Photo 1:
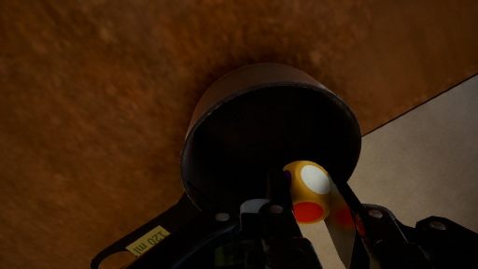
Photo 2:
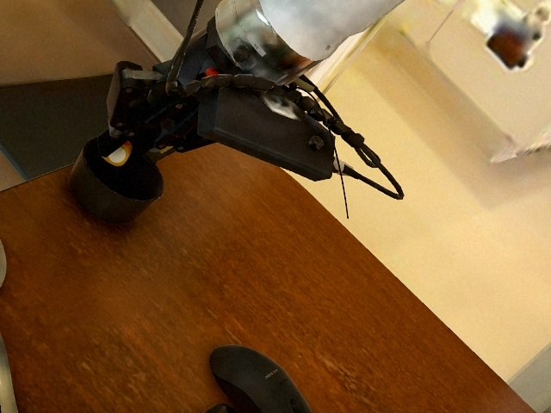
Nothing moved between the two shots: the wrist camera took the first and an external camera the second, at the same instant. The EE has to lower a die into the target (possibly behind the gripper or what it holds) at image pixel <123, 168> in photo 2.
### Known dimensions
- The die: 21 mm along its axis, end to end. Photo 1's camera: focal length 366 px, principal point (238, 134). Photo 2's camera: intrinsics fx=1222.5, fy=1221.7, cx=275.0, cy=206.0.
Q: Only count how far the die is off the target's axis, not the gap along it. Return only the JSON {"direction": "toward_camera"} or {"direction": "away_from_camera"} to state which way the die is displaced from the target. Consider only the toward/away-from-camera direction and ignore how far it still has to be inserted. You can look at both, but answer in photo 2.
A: {"direction": "toward_camera"}

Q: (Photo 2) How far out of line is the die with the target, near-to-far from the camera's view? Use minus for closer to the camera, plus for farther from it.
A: -4 mm

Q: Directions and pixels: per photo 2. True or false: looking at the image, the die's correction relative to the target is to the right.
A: True

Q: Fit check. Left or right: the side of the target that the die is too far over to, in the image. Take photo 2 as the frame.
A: Left

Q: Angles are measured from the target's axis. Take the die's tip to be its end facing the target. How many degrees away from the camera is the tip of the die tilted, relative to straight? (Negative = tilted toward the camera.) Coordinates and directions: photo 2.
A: -14°
